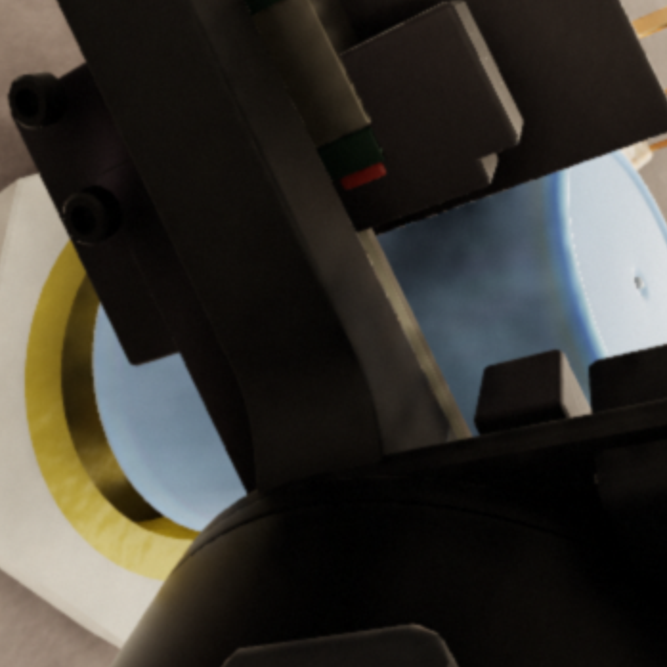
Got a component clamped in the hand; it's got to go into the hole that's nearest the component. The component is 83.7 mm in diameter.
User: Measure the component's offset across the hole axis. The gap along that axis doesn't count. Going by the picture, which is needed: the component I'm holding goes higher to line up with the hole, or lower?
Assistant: lower
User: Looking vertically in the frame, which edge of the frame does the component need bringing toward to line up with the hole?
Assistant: The bottom edge
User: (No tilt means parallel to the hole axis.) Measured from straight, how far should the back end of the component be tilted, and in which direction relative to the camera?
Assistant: 6.1°, toward the camera
